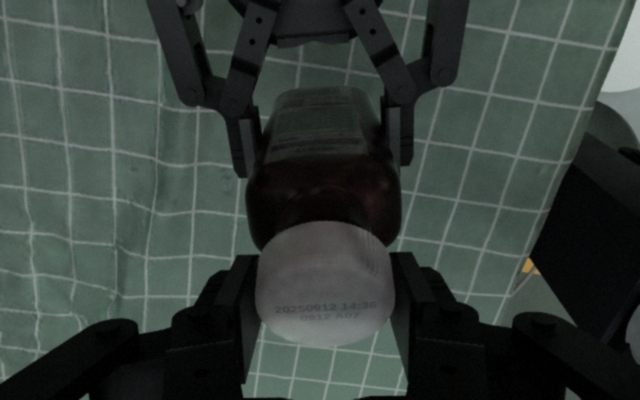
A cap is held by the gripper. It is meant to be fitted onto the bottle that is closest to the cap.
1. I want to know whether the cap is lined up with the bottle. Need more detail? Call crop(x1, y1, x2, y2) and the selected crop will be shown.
crop(220, 170, 430, 380)
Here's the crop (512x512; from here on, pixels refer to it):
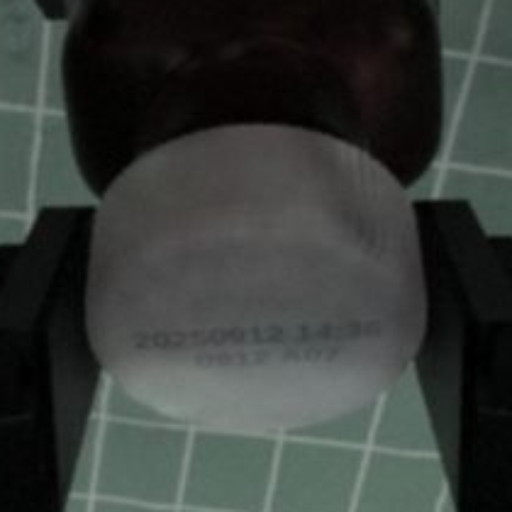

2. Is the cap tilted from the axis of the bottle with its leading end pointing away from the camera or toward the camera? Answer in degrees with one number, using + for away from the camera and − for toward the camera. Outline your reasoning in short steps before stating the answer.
If it were straight, the cap would be seen about 34° from end-on
It's seen about 48° from end-on
Its back end leans 48 - 34 = 14° away from the camera, so its leading end points toward the camera
Answer: -14

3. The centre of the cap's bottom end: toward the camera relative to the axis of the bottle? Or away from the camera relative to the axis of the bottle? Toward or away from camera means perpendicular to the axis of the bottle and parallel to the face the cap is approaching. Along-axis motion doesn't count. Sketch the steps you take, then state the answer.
Leading end at (254, 240), bottle at (254, 218)
Gap along the axis ≈ 9.3 mm
Pushed straight on, it lands at (254, 201)
Its miss has a component of 17.9 px toward the camera
Scale that way ≈ 6.21 px/mm
Offset = 17.9 / 6.21 = 2.9 mm
Answer: Toward
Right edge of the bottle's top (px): (382, 217)
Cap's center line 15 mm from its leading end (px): (256, 335)
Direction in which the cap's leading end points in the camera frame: [-0.01, -0.65, 0.76]
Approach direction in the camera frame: [0.00, -0.44, 0.90]
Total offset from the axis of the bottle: 2.9 mm
